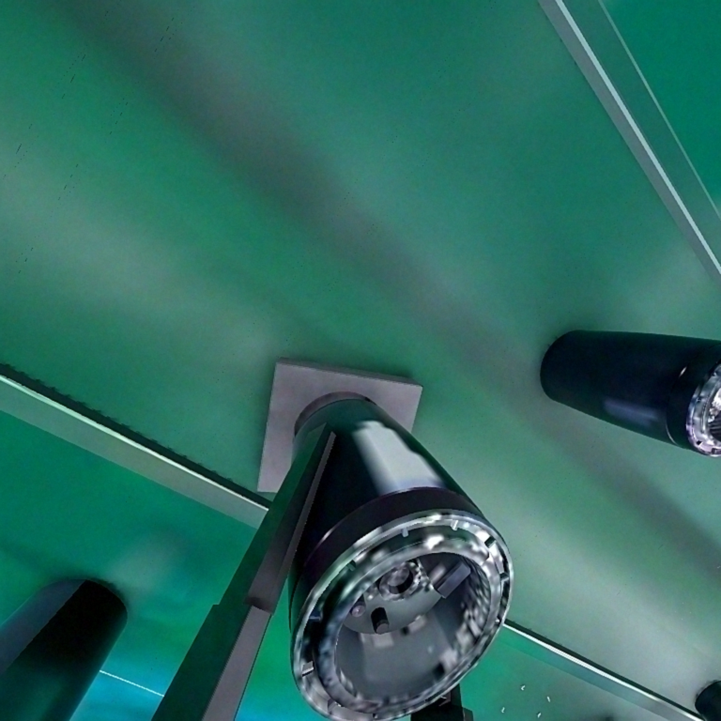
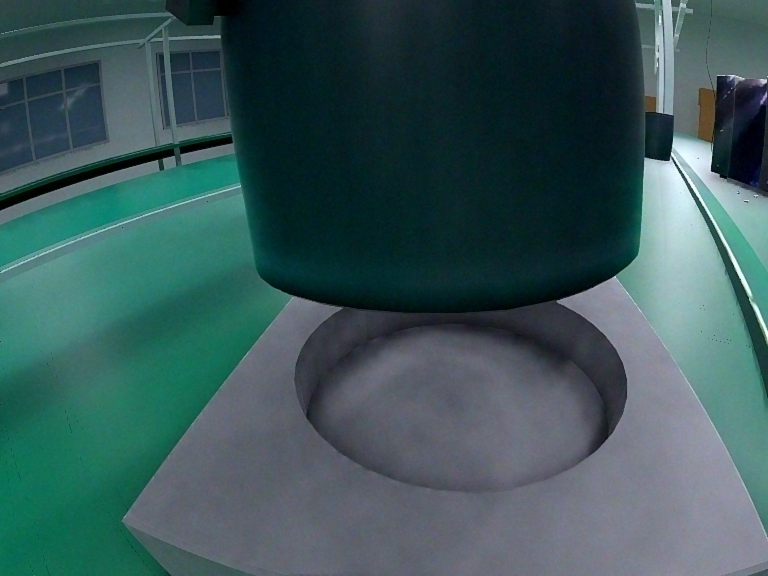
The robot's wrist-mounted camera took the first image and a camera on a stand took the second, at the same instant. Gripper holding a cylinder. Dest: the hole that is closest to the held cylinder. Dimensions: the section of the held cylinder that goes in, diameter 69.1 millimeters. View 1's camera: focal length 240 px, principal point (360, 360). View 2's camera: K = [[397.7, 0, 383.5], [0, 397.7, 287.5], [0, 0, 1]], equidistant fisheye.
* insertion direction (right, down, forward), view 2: [0.05, 0.90, 0.43]
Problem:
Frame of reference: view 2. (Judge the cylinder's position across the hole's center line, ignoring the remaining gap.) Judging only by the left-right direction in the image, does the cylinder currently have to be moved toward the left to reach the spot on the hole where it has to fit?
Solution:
No
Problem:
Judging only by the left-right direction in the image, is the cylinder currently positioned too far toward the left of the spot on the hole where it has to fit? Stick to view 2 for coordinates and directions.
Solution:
Yes
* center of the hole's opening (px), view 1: (341, 437)
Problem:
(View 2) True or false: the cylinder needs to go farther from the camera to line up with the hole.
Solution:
False
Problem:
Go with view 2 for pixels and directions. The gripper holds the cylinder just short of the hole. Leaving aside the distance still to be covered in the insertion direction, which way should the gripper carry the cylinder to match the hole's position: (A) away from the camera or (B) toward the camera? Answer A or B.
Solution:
B
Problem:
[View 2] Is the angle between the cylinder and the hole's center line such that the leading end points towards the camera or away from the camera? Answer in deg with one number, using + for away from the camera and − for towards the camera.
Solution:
-5
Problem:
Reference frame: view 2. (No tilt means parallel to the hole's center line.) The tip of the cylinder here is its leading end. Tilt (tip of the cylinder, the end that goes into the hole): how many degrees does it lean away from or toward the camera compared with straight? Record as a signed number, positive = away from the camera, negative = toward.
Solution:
-5°
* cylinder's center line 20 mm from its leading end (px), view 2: (439, 130)
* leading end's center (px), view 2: (446, 238)
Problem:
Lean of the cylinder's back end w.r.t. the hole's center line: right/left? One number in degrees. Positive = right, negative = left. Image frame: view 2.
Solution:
-3
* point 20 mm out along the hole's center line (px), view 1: (344, 452)
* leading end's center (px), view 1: (348, 450)
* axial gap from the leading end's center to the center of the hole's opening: 24.3 mm
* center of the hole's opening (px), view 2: (463, 352)
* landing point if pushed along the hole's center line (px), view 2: (444, 348)
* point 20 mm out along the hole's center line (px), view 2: (467, 263)
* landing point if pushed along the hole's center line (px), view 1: (344, 432)
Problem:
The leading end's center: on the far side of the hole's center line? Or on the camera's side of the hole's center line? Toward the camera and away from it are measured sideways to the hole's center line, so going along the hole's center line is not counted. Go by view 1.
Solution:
camera's side
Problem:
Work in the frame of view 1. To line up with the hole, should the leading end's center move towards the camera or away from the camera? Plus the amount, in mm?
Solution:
3.4 mm away
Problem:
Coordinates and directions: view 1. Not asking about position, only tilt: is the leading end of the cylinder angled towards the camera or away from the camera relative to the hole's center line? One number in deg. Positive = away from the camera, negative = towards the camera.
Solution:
1
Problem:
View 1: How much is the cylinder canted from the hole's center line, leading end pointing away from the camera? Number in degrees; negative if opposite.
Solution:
1
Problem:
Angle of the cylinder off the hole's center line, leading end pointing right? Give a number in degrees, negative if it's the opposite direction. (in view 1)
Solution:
-6
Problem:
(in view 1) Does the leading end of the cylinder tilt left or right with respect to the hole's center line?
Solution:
left
